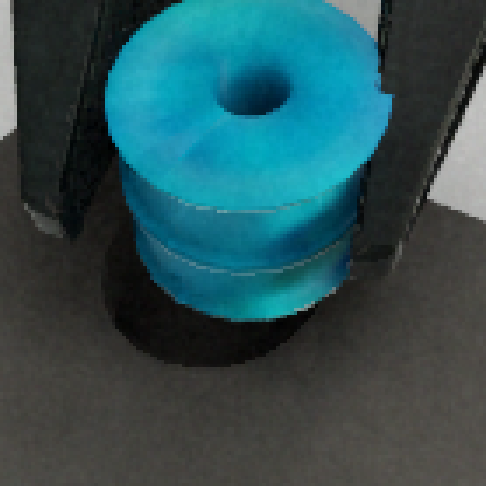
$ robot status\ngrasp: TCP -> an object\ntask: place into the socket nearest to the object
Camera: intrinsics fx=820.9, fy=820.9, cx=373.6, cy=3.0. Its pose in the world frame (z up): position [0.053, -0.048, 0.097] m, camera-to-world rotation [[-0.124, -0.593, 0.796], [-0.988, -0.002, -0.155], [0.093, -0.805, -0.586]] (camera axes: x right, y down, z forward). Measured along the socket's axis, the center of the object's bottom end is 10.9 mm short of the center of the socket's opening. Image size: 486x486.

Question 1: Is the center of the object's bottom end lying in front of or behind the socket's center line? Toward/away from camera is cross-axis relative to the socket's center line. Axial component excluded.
in front

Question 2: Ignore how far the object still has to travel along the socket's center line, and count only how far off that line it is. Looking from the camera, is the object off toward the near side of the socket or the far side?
Near side

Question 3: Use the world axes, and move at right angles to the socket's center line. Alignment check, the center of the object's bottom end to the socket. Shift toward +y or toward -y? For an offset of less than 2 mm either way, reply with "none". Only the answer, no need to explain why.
+y

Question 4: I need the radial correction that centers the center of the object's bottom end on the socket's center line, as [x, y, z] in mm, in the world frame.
[2.3, 3.5, 0.0]

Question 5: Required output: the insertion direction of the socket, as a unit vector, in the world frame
[0.00, 0.00, -1.00]

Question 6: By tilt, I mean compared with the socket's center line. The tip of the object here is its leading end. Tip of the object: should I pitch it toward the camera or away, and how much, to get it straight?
Toward, 8°

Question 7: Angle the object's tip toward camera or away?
toward
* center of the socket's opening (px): (217, 262)
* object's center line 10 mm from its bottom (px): (253, 136)
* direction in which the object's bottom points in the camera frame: [-0.08, 0.71, 0.70]
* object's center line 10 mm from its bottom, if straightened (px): (257, 122)
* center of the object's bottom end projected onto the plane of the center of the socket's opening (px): (254, 282)
